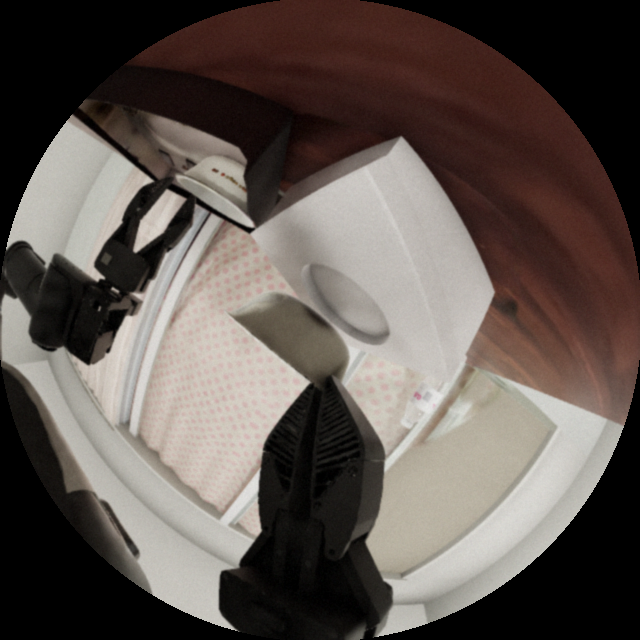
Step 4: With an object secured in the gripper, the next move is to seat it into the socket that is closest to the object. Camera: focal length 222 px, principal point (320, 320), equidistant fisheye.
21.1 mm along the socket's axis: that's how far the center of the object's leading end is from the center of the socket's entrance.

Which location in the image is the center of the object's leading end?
(313, 319)
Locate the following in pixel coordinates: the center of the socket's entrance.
(342, 307)
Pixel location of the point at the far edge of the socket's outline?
(329, 320)
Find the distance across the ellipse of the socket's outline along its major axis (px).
111
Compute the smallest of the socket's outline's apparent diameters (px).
46
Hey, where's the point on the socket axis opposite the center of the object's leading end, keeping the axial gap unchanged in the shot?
(325, 327)
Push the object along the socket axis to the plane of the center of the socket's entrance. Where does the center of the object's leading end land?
(330, 301)
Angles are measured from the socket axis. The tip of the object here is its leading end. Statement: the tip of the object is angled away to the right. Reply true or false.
false
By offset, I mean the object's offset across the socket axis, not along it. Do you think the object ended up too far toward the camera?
No
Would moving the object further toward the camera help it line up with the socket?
Yes
